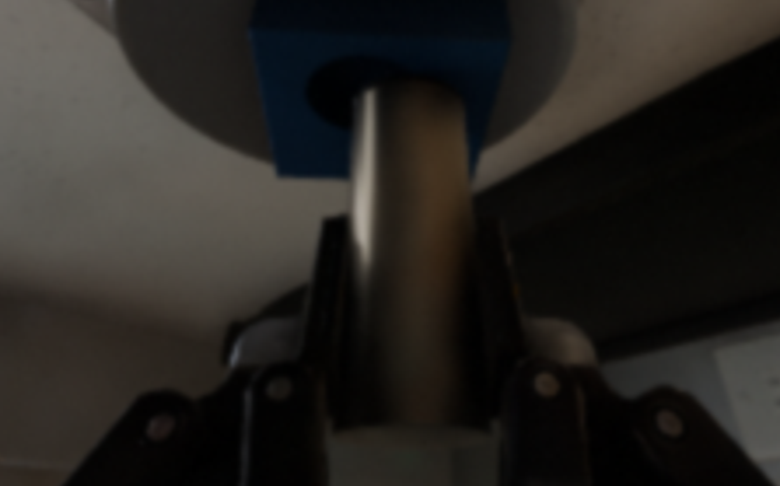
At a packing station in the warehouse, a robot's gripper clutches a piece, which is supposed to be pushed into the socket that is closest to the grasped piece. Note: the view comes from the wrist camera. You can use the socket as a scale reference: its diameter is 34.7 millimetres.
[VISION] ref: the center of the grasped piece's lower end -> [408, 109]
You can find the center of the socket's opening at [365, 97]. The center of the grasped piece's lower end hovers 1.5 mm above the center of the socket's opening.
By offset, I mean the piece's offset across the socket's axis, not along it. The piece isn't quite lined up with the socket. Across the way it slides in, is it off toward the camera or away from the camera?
away
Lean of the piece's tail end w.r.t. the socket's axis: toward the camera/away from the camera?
away
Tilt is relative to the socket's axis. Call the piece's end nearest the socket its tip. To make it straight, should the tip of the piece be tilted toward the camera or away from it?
The tip should be tilted 2° away from the camera.
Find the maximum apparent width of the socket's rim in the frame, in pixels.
120
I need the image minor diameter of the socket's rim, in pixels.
77
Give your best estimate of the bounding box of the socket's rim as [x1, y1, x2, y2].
[305, 55, 425, 132]
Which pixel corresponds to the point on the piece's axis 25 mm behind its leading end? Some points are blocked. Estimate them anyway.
[409, 185]
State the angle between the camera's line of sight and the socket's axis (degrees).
50
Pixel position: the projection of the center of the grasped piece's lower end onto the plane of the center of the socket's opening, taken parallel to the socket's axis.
[408, 105]
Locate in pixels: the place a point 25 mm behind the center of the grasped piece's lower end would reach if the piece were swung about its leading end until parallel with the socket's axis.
[408, 184]
